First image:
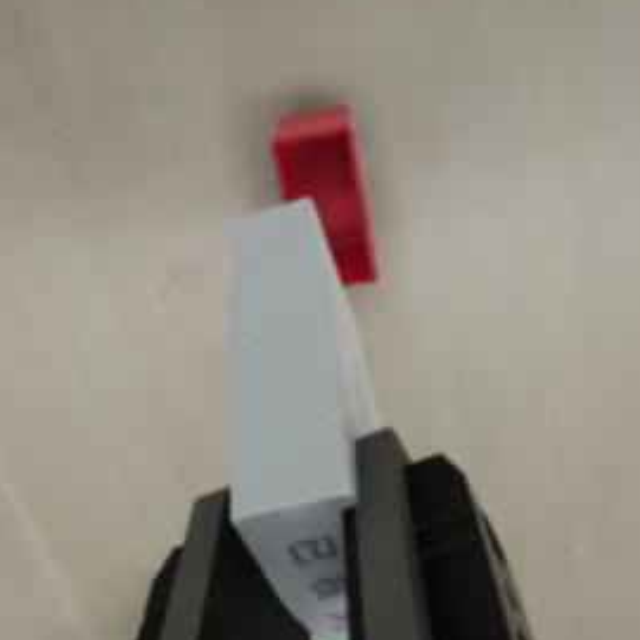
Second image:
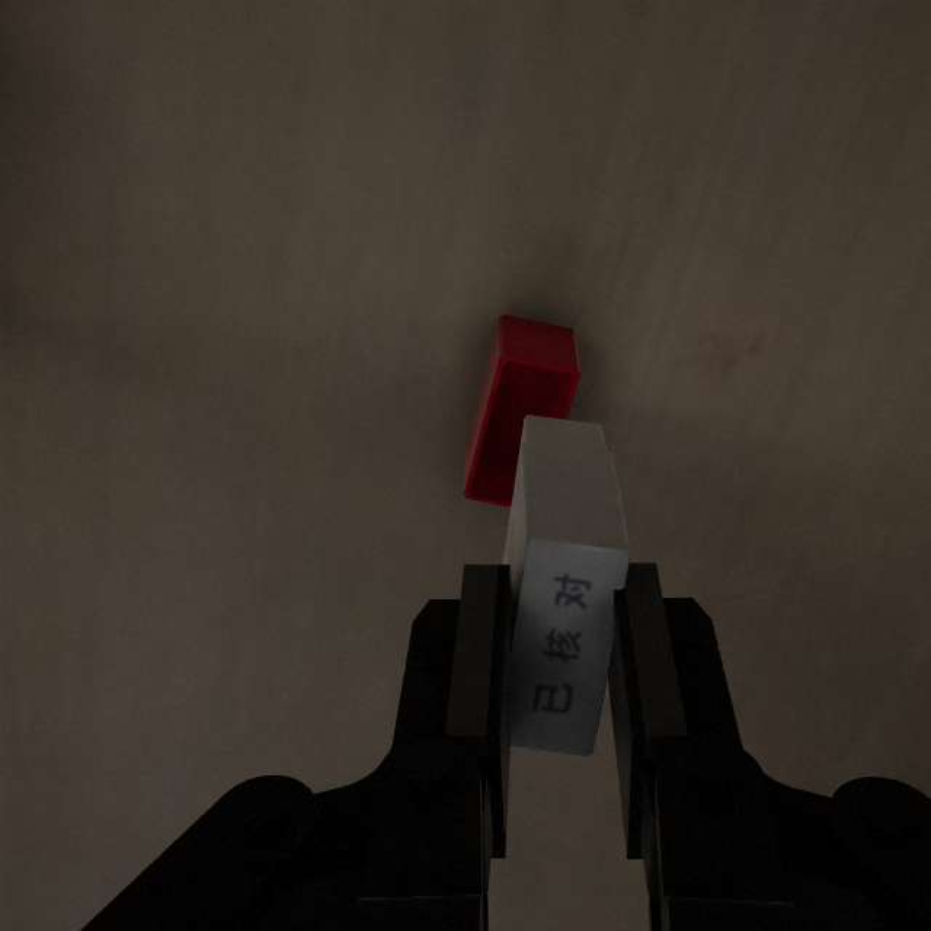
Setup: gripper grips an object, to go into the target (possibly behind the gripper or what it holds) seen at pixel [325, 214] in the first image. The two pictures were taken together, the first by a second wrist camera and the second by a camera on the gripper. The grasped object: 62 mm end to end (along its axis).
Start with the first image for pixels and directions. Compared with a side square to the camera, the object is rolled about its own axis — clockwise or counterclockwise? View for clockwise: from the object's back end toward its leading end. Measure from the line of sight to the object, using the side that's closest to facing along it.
counterclockwise
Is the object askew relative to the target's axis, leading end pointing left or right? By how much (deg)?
left, 7 degrees
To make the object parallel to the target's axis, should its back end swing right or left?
left
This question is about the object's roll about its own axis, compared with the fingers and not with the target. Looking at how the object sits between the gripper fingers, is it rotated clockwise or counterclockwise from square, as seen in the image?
Clockwise
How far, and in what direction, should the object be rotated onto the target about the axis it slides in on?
6 degrees clockwise
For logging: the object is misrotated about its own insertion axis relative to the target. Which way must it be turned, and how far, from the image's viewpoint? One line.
clockwise 6 degrees
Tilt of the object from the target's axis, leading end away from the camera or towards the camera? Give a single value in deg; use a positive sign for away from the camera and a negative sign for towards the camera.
-11
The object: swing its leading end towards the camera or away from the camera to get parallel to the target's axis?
away
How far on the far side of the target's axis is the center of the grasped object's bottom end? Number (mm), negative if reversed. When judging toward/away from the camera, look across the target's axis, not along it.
4
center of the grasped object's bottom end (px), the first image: (298, 280)
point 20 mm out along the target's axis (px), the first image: (323, 250)
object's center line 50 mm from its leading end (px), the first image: (322, 501)
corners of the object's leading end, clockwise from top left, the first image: (230, 220), (310, 195), (359, 334), (288, 353)
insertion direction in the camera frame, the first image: [0.10, -0.44, 0.89]
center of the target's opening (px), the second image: (520, 437)
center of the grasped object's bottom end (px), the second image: (550, 503)
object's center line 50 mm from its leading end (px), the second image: (558, 614)
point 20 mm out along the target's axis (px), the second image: (521, 486)
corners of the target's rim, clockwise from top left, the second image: (503, 358), (576, 374), (535, 509), (467, 496)
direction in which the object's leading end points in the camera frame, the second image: [0.05, -0.31, 0.95]
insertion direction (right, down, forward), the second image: [0.03, -0.52, 0.85]
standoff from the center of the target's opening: 28 mm
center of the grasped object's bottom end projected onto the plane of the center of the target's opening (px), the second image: (545, 433)
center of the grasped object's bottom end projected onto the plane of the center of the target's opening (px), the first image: (305, 227)
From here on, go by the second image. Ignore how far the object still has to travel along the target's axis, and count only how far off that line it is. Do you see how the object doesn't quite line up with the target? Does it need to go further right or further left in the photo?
It needs to go further left.
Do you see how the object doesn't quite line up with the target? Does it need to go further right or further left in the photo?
It needs to go further left.
